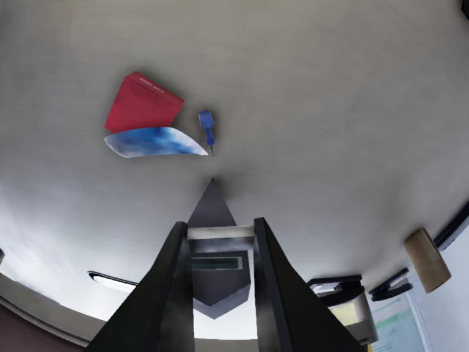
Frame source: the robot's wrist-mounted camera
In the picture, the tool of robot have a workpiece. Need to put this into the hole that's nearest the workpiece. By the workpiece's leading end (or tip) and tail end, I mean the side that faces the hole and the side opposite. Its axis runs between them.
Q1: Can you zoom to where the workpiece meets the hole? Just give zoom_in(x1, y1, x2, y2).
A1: zoom_in(140, 160, 310, 330)
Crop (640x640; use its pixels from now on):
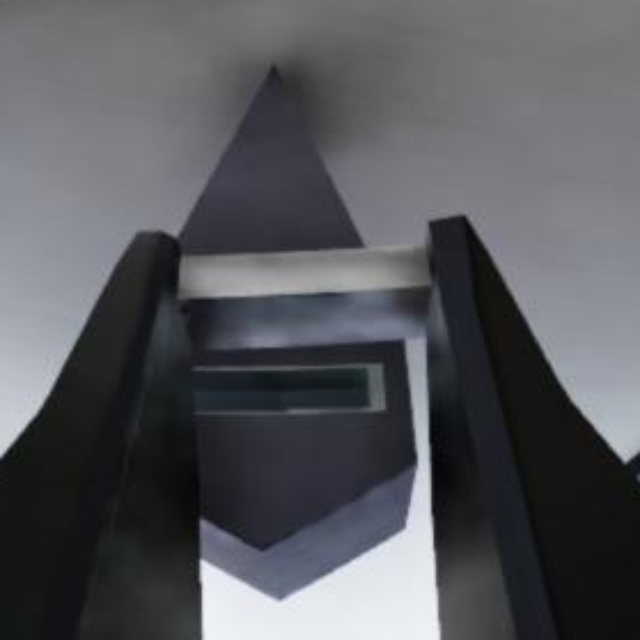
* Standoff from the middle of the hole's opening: 21.4 mm
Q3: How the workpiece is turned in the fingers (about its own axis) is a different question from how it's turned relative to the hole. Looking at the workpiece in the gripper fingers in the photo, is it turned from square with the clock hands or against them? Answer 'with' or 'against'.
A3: against
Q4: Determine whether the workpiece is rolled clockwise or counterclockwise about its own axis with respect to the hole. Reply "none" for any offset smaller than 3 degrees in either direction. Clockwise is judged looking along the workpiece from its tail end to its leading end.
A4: none
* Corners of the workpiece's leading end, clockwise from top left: (194, 309), (430, 296), (437, 336), (192, 349)
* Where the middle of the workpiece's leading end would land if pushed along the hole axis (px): (318, 403)
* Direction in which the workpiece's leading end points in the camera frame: [-0.01, 0.79, 0.62]
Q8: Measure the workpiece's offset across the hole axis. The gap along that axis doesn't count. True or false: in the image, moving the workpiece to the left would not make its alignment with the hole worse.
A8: True
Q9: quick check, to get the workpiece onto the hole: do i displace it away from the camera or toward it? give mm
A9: away from the camera, 3.2 mm
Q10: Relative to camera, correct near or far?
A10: Far
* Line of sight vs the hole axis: 29 degrees
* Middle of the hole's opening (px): (263, 390)
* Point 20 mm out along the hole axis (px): (250, 316)
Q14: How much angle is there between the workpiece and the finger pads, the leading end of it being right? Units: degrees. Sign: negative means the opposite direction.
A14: 0
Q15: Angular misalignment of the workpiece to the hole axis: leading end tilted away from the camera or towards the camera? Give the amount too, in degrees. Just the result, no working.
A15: 0 degrees
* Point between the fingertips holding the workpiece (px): (312, 306)
